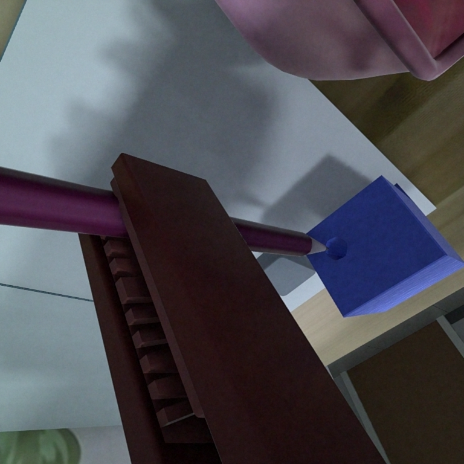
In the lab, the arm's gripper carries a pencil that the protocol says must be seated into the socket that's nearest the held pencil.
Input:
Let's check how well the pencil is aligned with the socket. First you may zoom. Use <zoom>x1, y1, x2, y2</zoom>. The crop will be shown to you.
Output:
<zoom>280, 230, 380, 330</zoom>
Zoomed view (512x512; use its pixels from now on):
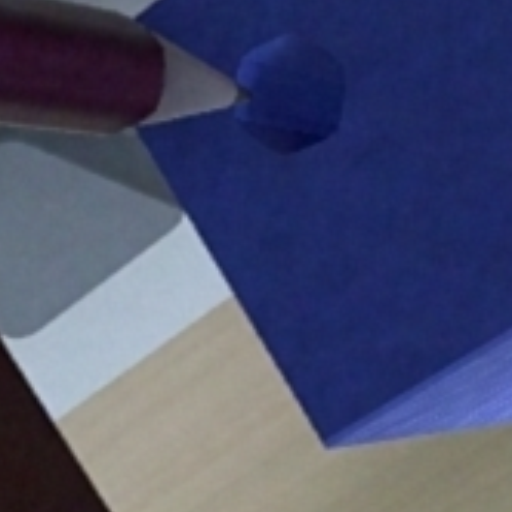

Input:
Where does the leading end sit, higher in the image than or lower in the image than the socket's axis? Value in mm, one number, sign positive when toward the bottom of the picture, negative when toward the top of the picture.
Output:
0.9

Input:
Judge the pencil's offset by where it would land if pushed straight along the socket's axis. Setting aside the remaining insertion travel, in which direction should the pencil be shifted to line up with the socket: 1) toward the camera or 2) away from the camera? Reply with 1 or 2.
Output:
1

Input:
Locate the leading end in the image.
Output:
(247, 95)

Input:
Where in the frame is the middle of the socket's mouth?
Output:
(288, 93)

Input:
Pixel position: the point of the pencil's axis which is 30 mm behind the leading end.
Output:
(48, 63)

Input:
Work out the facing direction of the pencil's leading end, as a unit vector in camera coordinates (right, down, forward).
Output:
[0.63, 0.11, 0.77]

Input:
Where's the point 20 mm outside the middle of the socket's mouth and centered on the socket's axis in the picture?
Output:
(171, 66)

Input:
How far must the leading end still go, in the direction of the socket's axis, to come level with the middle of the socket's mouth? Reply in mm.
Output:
2.6 mm

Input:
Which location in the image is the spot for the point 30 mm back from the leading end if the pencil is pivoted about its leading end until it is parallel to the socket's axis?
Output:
(50, 51)

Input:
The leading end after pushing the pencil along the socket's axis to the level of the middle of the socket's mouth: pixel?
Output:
(261, 98)
